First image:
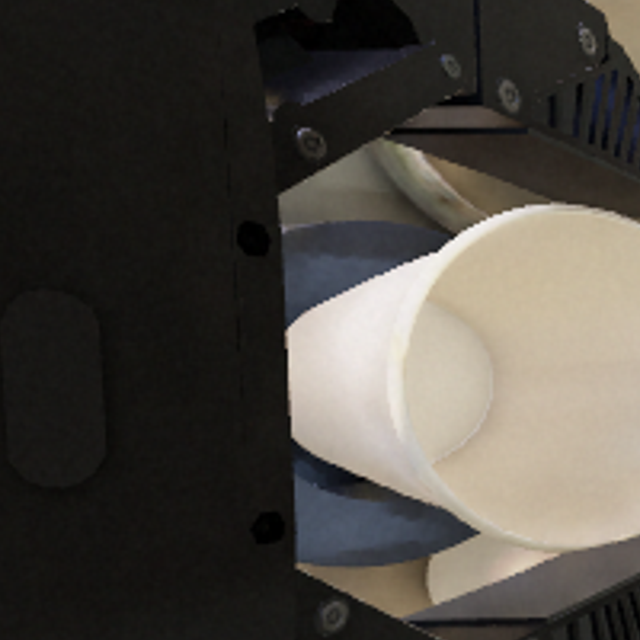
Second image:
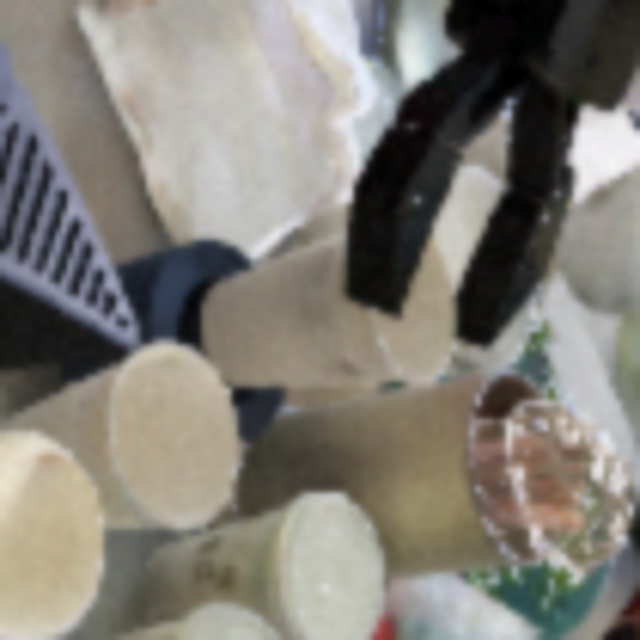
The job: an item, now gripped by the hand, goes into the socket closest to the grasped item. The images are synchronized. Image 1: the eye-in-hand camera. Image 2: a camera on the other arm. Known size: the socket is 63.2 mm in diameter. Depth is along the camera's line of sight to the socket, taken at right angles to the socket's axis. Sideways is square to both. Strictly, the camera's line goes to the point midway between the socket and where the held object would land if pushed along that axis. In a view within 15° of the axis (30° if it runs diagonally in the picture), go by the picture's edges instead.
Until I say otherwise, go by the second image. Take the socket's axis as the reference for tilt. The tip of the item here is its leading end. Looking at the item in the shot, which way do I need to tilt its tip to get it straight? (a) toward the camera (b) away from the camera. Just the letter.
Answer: b
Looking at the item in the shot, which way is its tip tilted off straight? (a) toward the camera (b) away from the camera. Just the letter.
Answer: a
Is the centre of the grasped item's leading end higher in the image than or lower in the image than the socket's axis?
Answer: higher
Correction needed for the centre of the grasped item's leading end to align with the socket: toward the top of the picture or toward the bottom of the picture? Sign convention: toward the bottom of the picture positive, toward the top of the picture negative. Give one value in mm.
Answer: +2.8
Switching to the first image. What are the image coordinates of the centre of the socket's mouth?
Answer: (400, 395)
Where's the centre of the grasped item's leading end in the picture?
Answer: (387, 381)
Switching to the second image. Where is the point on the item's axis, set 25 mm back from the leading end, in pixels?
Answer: (275, 324)
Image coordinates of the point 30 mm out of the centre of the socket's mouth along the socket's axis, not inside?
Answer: (271, 330)
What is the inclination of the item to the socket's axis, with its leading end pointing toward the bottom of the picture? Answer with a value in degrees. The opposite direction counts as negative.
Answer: -1.2
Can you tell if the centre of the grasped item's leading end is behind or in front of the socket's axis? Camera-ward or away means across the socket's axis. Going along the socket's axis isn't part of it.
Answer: behind
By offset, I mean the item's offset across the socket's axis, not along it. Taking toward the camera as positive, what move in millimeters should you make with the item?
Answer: 5.4 mm
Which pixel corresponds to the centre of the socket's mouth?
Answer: (223, 341)
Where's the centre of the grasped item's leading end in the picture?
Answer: (233, 333)
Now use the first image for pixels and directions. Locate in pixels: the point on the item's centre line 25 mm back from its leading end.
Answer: (432, 381)
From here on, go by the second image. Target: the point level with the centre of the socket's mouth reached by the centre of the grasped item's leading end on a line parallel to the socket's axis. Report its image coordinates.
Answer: (229, 334)
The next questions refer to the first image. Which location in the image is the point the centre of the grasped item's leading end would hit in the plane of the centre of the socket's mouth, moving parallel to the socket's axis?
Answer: (382, 381)
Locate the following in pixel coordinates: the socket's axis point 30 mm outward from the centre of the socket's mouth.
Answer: (453, 403)
